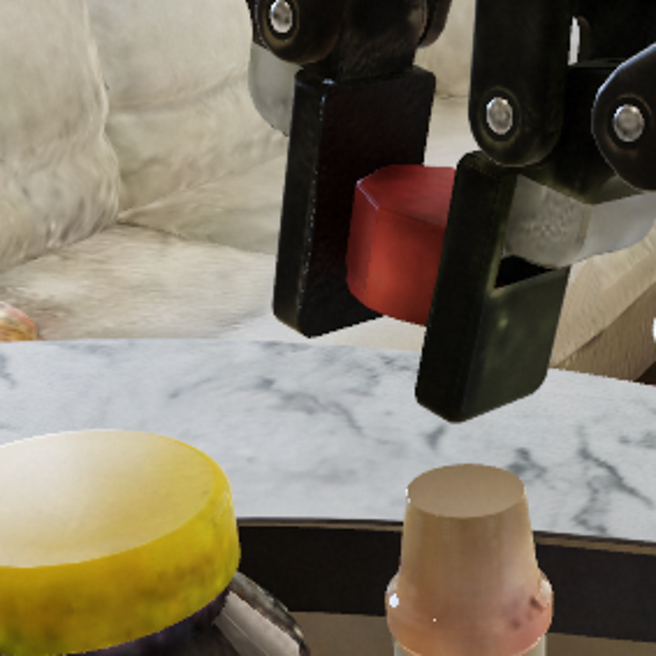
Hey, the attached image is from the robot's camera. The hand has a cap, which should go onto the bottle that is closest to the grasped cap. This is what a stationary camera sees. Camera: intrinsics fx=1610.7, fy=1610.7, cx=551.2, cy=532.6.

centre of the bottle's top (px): (465, 489)
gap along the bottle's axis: 30 mm
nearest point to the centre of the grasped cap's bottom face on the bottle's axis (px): (460, 298)
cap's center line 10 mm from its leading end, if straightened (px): (429, 224)
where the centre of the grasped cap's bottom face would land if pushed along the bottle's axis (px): (439, 480)

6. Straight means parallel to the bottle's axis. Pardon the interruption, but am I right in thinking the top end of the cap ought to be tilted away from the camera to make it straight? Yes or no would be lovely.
Yes

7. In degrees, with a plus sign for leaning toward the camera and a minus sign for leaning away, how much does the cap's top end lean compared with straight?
+4°

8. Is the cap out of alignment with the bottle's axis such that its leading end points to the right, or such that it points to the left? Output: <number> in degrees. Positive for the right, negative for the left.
-11

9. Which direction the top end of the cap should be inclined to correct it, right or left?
It should be inclined to the left.

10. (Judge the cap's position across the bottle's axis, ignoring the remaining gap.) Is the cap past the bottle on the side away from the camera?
Yes

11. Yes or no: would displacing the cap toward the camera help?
Yes
